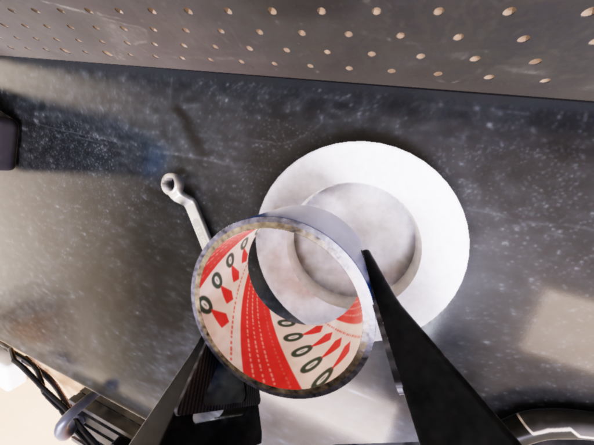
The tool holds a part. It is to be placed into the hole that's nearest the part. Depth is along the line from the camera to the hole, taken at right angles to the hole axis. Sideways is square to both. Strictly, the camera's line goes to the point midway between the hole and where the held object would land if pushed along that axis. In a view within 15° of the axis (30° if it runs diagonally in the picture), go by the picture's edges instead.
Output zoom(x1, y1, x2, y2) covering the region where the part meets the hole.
zoom(200, 80, 520, 400)
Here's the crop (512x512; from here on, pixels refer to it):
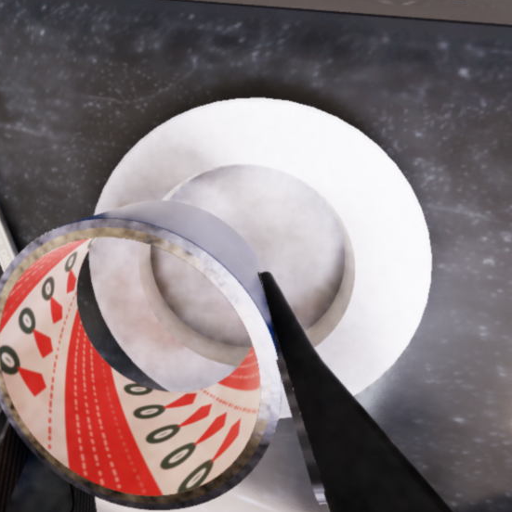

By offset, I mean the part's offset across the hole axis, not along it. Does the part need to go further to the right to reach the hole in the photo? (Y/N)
Y

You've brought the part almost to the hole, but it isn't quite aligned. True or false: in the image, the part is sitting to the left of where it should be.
True

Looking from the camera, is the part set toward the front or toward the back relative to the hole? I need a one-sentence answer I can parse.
It is set toward the back.

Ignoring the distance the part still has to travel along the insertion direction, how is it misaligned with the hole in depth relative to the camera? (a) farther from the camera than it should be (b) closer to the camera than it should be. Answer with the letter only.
a

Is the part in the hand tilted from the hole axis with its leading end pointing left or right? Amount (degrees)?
0°

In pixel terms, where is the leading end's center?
(161, 305)

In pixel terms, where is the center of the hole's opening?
(238, 270)

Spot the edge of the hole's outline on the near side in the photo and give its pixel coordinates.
(287, 172)

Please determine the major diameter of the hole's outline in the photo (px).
217 px

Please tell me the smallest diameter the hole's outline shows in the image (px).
201 px

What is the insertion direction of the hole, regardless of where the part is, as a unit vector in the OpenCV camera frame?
[0.28, -0.17, 0.95]

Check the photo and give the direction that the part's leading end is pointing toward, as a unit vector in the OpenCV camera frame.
[0.27, -0.17, 0.95]

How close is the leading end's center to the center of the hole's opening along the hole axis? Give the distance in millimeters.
13.8 mm

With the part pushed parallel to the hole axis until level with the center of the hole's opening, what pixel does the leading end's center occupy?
(170, 293)
